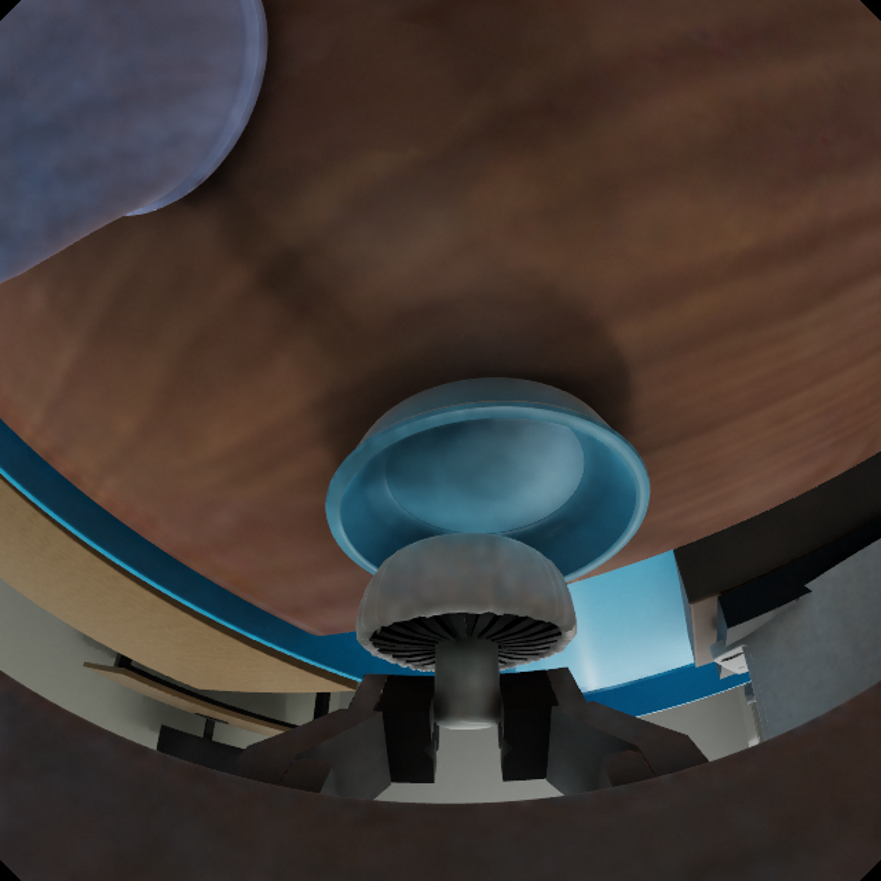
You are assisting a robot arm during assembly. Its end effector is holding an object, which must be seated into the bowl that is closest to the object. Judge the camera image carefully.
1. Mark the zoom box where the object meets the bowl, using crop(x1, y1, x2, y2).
crop(170, 290, 690, 810)
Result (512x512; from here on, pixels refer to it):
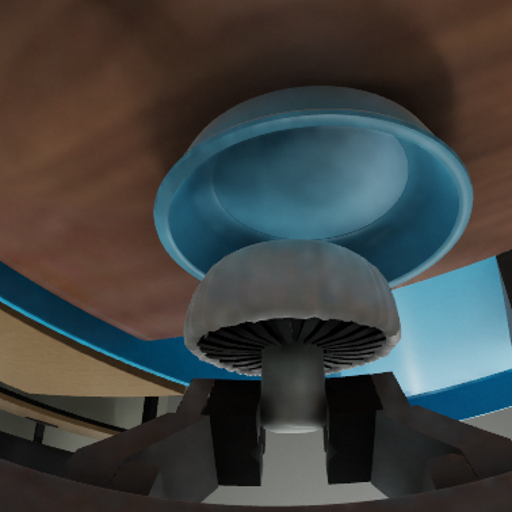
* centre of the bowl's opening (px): [315, 239]
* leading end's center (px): [291, 275]
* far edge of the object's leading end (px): [294, 306]
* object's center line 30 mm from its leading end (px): [293, 403]
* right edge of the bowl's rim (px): [456, 227]
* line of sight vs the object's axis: 62 degrees
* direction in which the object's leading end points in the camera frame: [0.01, -0.70, 0.71]

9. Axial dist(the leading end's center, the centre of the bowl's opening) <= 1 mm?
no
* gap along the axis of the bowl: 5.5 mm
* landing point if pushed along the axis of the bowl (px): [291, 255]

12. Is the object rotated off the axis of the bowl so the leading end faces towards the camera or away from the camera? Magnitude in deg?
0 degrees

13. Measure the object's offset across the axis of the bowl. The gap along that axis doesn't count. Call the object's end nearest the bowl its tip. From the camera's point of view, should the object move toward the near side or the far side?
Toward the near side.

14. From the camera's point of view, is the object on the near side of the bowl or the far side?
The far side.
